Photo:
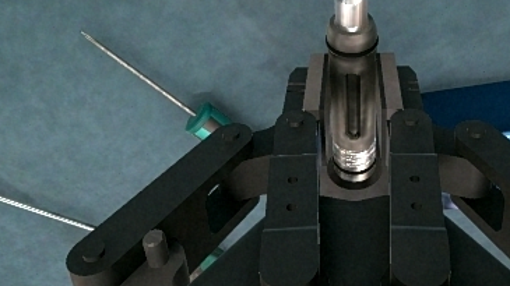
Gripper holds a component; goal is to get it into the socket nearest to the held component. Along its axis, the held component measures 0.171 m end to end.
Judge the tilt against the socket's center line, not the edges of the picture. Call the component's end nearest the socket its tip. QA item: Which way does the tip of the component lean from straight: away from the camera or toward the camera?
The tip leans 3° away from the camera.

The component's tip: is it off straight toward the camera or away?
Away, by 3°.

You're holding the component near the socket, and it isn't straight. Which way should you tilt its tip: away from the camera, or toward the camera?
toward
